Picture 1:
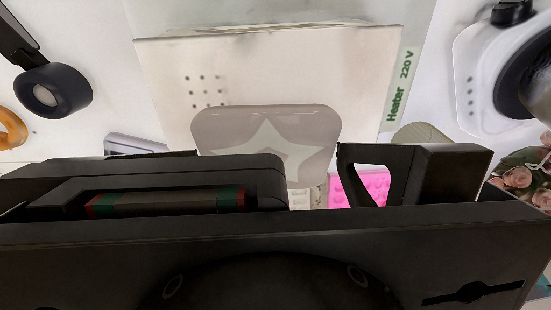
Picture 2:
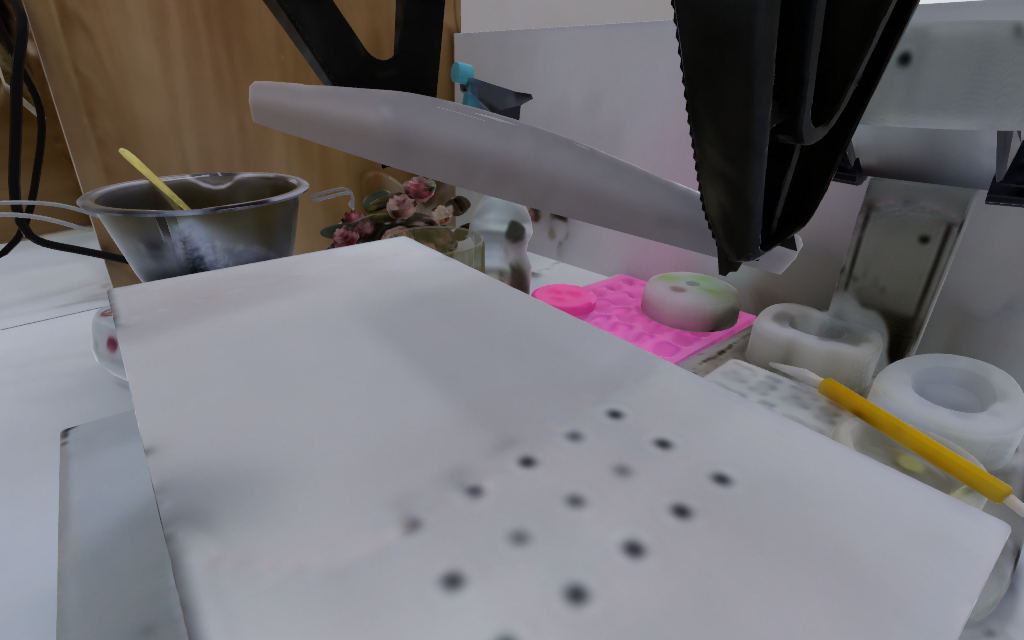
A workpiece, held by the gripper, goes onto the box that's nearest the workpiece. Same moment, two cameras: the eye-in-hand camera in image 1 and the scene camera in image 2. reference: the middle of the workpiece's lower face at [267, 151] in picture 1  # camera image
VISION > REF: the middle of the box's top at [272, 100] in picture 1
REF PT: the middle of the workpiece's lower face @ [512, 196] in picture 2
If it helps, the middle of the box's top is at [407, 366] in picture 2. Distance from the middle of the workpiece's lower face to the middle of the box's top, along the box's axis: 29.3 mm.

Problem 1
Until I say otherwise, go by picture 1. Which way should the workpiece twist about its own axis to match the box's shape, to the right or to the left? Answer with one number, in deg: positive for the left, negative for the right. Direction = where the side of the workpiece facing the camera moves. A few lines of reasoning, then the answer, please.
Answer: Across its leading end, its midline runs from [205, 153] to [329, 149]
Matched to the box, that would run from [205, 154] to [330, 148]
So it's rolled about 2° to the right
Final answer: 2
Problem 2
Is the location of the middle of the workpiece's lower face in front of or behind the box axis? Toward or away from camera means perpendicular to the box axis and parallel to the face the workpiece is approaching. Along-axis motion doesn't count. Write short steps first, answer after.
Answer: Picture 1: leading end at [267, 151], box at [272, 100]
Picture 2: leading end at [512, 196], box at [407, 366]
Let g be the gap along the axis, d the offset away from picture 1's camera, and s the offset to the right in picture 1
s ≈ -4.2 mm
In picture 1 it looks 29.6 mm out along the axis: 0.36 g + 0.93 d + 0.03 s = 29.6
In picture 2 it looks 27.9 mm out along the axis: 0.87 g + 0.21 d + 0.45 s = 27.9
Solving: g = 29.3 mm, d = 20.6 mm
Final answer: Behind
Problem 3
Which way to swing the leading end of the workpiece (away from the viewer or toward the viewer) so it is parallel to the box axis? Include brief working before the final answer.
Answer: If it were straight, the workpiece would be seen about 34° from end-on
It's seen about 52° from end-on
Its back end leans 52 - 34 = 18° away from the viewer, so its leading end points toward the viewer
Final answer: Away
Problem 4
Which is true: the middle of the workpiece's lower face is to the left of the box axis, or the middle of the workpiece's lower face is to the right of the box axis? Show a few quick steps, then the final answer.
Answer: Leading end at [267, 151], box at [272, 100]
Gap along the axis ≈ 29.3 mm
Pushed straight on, it lands at [267, 128]
Its miss has a component of 6.1 px to the left
Scale that way ≈ 1.46 px/mm
Offset = 6.1 / 1.46 = 4.2 mm
Final answer: Left
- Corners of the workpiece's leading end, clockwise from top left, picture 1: [186, 105], [344, 102], [320, 180], [217, 184]
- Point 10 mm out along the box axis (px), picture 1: [272, 106]
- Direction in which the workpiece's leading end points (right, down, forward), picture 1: [-0.04, -0.80, 0.60]
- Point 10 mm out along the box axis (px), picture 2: [403, 317]
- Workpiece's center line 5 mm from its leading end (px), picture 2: [520, 168]
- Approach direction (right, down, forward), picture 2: [-0.02, 0.90, 0.43]
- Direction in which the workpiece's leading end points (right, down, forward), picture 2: [-0.27, 0.93, 0.24]
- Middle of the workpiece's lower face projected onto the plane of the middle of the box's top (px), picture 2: [510, 344]
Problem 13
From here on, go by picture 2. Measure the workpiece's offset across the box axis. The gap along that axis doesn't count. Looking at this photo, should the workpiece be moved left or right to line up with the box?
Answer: It should be moved left.
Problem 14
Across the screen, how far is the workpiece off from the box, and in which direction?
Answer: 19.6 mm to the right
